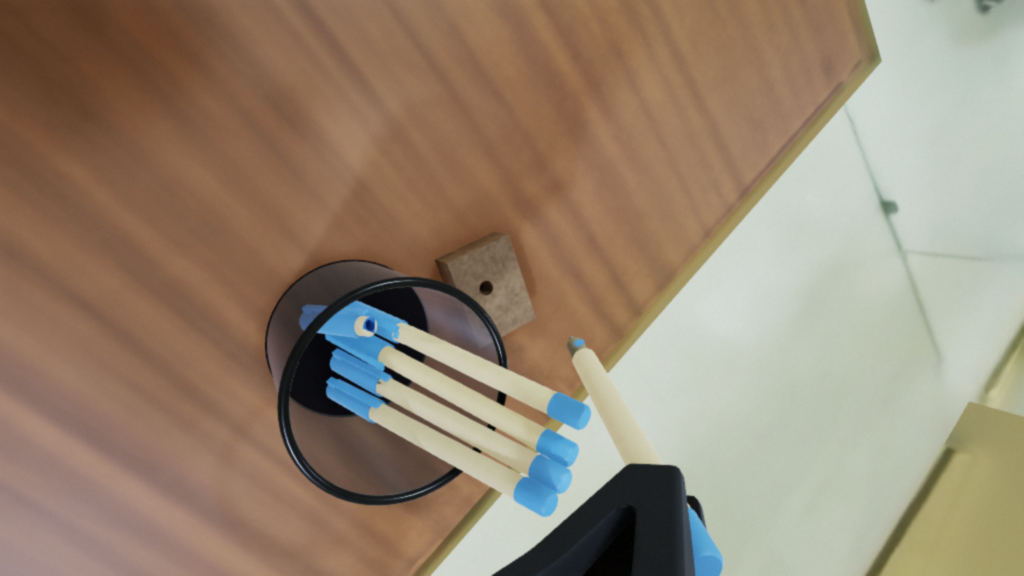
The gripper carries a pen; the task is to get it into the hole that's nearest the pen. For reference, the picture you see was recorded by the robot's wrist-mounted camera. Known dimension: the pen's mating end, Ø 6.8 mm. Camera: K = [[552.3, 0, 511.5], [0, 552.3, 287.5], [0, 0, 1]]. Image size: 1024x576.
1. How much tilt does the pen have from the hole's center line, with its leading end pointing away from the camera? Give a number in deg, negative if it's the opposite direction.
16
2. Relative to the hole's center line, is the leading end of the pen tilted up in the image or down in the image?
up
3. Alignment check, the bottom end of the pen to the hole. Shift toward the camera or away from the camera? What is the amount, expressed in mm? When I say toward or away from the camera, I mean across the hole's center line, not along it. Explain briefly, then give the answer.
Leading end at [570, 337], hole at [486, 288]
Gap along the axis ≈ 91.2 mm
Pushed straight in, it lands at [475, 298]
Its miss has a component of 6.0 px toward the camera
Scale that way ≈ 1.63 px/mm
Offset = 6.0 / 1.63 = 3.7 mm
Answer: 3.7 mm away
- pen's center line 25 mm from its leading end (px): [586, 366]
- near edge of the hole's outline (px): [480, 285]
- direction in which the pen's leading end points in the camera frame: [-0.13, -0.32, 0.94]
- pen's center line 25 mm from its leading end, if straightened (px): [609, 353]
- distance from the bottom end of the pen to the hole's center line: 8.4 mm
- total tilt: 23°
